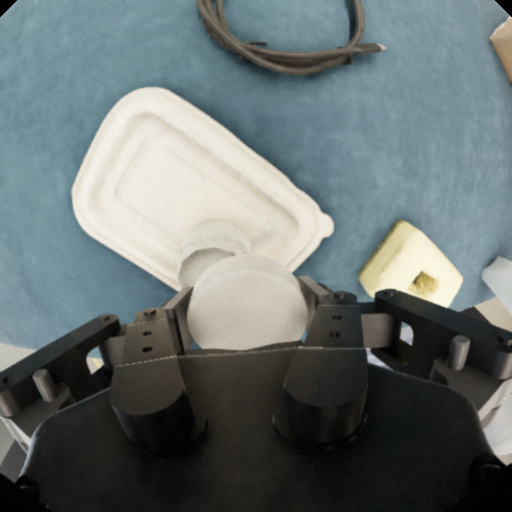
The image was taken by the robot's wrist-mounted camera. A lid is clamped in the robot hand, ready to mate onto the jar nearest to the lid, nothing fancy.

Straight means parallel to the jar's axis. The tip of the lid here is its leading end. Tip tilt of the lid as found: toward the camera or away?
As found, the tip is tilted 2° away from the camera.

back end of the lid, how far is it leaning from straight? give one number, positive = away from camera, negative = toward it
-2°

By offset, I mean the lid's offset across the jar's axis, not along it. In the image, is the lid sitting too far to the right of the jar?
Yes

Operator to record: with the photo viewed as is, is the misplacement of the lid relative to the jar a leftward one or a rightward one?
Rightward

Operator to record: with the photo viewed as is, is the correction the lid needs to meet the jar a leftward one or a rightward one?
Leftward

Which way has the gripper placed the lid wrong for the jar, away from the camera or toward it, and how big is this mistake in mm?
Toward the camera, 8.1 mm.

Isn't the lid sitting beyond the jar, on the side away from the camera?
No
